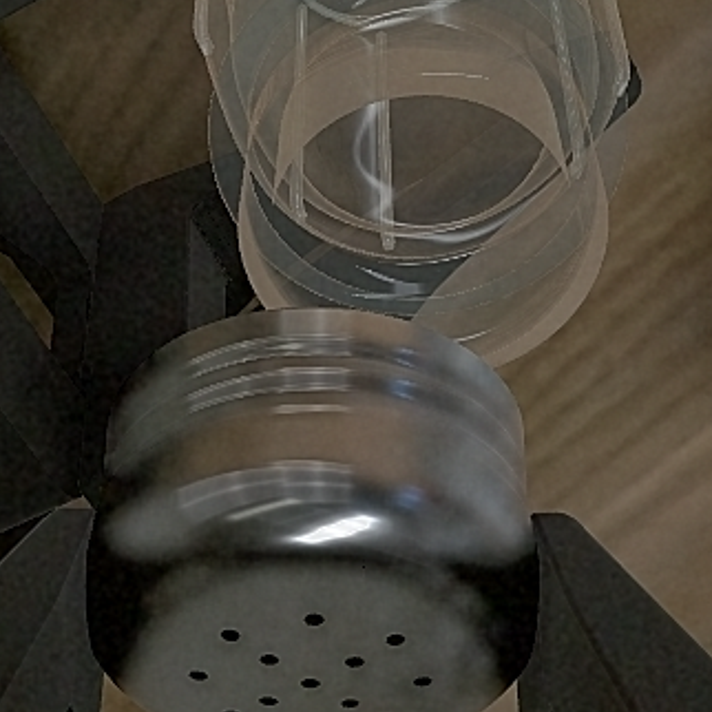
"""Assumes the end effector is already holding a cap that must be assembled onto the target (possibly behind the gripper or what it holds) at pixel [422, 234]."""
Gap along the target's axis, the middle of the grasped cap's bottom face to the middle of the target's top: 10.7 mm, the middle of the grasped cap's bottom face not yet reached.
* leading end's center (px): (315, 445)
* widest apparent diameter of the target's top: 369 px
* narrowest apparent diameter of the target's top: 313 px
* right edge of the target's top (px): (610, 234)
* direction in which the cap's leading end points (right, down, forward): [0.01, -0.74, 0.67]
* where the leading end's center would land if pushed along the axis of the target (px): (319, 367)

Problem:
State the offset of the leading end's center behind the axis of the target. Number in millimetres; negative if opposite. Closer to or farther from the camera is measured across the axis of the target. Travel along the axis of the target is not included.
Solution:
+13.4

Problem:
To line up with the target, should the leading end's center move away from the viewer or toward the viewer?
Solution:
toward

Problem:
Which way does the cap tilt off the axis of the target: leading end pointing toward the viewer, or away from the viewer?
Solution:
toward
